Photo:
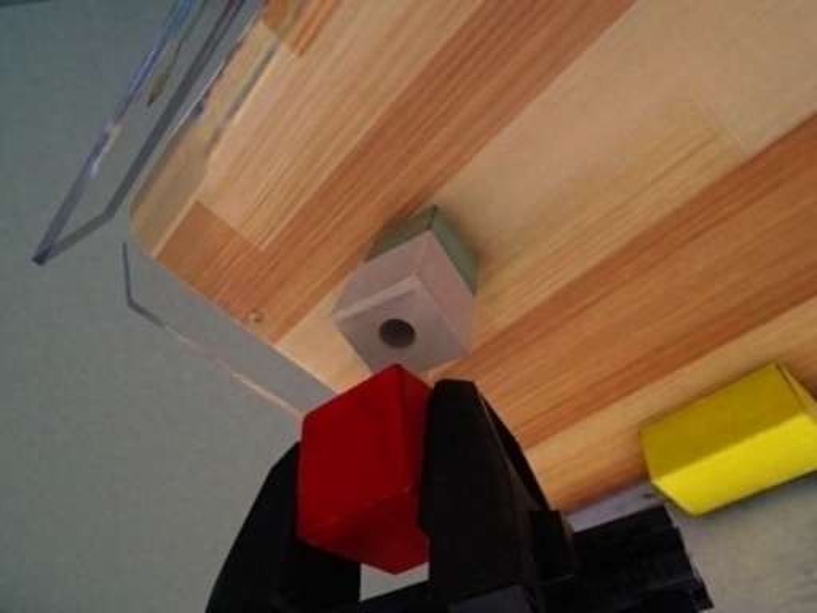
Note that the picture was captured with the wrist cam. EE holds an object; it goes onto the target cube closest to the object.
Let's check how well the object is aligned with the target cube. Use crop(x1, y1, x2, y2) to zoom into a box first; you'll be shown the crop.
crop(240, 210, 640, 610)
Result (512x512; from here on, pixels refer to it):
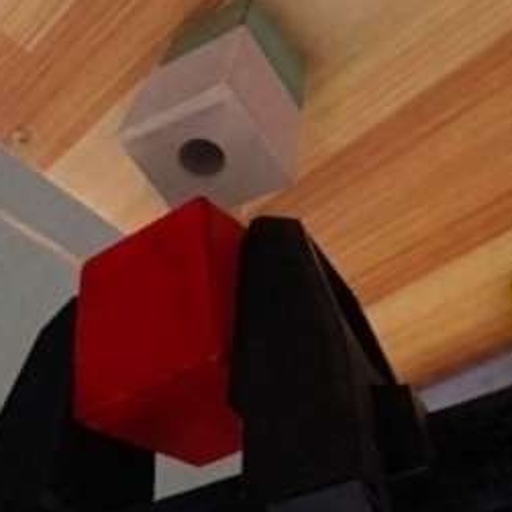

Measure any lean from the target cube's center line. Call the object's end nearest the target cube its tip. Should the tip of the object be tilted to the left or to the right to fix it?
The tip should be tilted to the right.

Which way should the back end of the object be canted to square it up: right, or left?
It should be canted left.

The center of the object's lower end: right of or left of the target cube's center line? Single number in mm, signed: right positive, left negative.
+3.5

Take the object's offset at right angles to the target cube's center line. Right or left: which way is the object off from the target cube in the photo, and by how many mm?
Right, 3.5 mm

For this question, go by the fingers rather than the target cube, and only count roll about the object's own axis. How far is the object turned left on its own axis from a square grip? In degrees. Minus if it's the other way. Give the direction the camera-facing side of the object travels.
+6

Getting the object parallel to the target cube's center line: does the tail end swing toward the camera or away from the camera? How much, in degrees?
7 degrees toward

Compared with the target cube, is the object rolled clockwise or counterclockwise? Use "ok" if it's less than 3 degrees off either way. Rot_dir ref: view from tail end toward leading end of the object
counterclockwise

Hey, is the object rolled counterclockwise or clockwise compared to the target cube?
counterclockwise
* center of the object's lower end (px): [193, 262]
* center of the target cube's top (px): [203, 161]
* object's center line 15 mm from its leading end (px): [199, 337]
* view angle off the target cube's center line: 39 degrees
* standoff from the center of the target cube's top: 29.2 mm
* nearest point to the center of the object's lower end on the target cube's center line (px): [175, 257]
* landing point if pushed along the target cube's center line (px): [218, 166]
